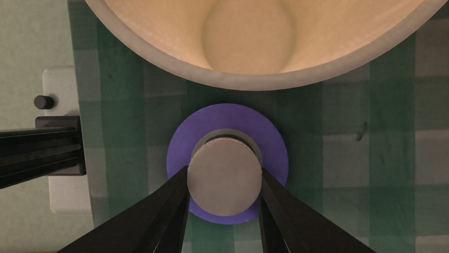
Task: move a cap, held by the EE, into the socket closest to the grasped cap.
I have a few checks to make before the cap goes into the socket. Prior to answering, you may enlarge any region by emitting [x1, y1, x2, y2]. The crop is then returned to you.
[180, 100, 290, 210]
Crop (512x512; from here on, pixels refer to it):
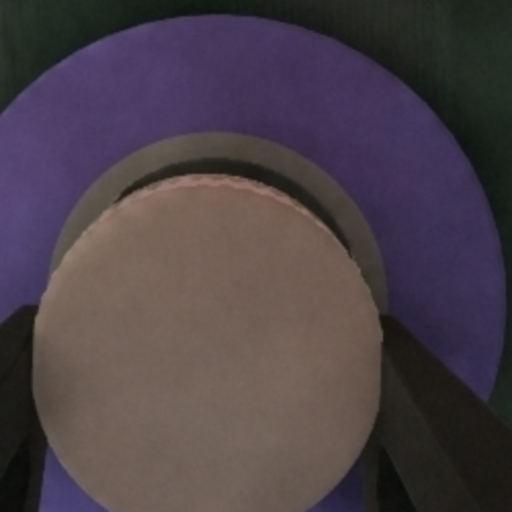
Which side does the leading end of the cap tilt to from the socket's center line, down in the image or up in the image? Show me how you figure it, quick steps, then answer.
Leading end at [207, 333]
10 mm back along its center line: [207, 351]
If it were straight, that would be at [201, 357]
The difference has a component of 6.5 px up in the image
At about 9.05 px/mm, that's 6.5 / 9.05 = 0.7 mm
Its back end leans asin(0.7 / 10) = 4° that way, so its leading end points down in the image
=> Down
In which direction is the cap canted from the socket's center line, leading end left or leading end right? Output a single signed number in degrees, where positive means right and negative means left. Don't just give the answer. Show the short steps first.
Leading end at [207, 333]
10 mm back along its center line: [207, 351]
If it were straight, that would be at [201, 357]
The difference has a component of 5.8 px right
At about 9.16 px/mm, that's 5.8 / 9.16 = 0.6 mm
Its back end leans asin(0.6 / 10) = 3° that way, so its leading end points left
=> -3
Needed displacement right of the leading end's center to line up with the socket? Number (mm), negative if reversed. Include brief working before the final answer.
Leading end at [207, 333], socket at [215, 302]
Gap along the axis ≈ 15.3 mm
Pushed straight in, it lands at [215, 304]
Its miss has a component of 0.4 px left
Scale that way ≈ 7.46 px/mm
Offset = 0.4 / 7.46 = 0.1 mm
=> 0.1
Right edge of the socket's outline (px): [361, 304]
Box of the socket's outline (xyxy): [72, 158, 361, 444]
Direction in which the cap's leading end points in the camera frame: [0.00, 0.02, 1.00]
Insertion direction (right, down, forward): [0.07, -0.05, 1.00]
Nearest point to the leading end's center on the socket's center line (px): [208, 331]
